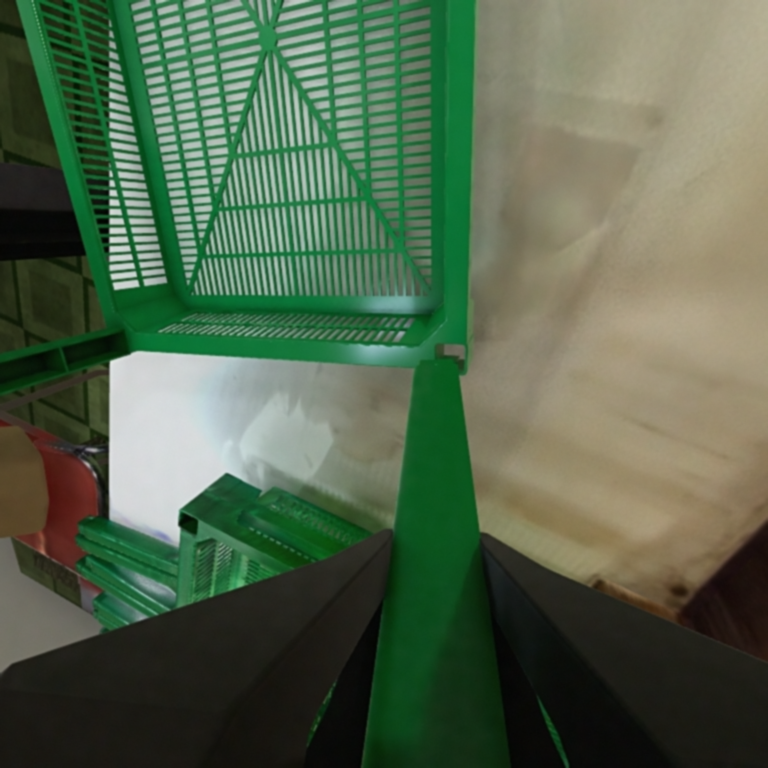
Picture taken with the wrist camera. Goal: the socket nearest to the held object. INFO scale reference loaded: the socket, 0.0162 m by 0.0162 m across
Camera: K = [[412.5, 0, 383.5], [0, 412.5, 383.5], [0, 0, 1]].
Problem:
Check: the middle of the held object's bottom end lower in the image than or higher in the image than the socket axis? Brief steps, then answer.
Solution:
Leading end at (435, 374), socket at (449, 358)
Gap along the axis ≈ 35.3 mm
Pushed straight in, it lands at (449, 354)
Its miss has a component of 4.3 px toward the top of the picture
Scale that way ≈ 1.76 px/mm
Offset = 4.3 / 1.76 = 2.4 mm
=> Higher

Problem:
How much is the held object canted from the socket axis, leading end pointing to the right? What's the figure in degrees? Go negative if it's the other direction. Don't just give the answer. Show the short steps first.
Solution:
Leading end at (435, 374)
50 mm back along its center line: (435, 427)
If it were straight, that would be at (406, 418)
The difference has a component of 28.7 px to the right
At about 2.73 px/mm, that's 28.7 / 2.73 = 10.5 mm
Its tail end leans asin(10.5 / 50) = 12° that way, so its leading end points to the left
=> -12

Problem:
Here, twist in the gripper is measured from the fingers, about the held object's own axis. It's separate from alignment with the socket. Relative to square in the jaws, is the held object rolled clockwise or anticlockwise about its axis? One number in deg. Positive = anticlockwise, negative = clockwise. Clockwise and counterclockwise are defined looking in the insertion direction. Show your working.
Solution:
Across its leading end, its midline runs from (419, 375) to (452, 374)
Square in the fingers, that would run from (419, 374) to (452, 374)
So it's rolled about 1° anticlockwise
=> 1

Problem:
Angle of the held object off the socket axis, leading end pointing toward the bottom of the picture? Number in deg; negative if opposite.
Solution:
-3
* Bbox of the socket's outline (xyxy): [435, 343, 465, 373]
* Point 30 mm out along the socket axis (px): (438, 376)
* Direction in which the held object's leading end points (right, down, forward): [0.11, -0.40, 0.91]
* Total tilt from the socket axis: 12°
